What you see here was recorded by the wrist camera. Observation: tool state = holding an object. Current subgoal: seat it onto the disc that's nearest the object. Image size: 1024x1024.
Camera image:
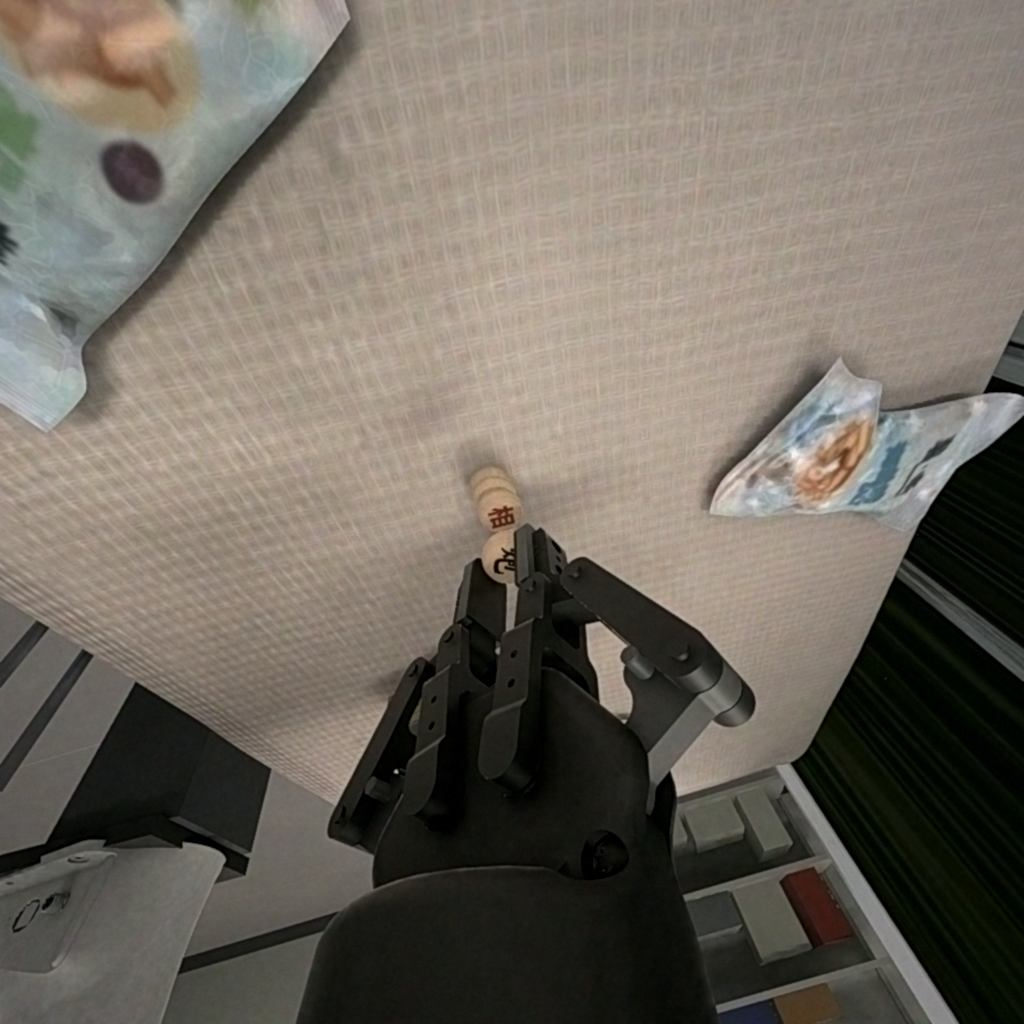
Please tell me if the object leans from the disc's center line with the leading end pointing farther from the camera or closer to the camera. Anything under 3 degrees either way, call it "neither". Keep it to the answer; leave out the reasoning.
Farther
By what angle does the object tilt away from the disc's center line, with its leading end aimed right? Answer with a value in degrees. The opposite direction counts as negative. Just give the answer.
12
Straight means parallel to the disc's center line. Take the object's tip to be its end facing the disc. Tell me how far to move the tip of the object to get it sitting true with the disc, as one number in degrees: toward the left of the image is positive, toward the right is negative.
12°
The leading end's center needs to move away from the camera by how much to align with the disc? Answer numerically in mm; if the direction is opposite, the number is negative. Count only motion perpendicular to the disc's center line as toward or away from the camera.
7
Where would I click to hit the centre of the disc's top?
[501, 516]
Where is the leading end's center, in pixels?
[510, 550]
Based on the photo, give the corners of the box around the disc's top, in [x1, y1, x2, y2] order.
[480, 499, 522, 533]
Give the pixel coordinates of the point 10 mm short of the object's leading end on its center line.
[508, 562]
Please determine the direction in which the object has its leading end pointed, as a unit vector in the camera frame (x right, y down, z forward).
[0.07, -0.47, 0.88]
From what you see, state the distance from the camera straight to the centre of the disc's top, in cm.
23.2 cm
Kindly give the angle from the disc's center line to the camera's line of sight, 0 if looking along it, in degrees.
39 degrees
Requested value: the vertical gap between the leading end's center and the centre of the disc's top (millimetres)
35 mm
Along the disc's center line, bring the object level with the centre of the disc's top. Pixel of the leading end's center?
[498, 506]
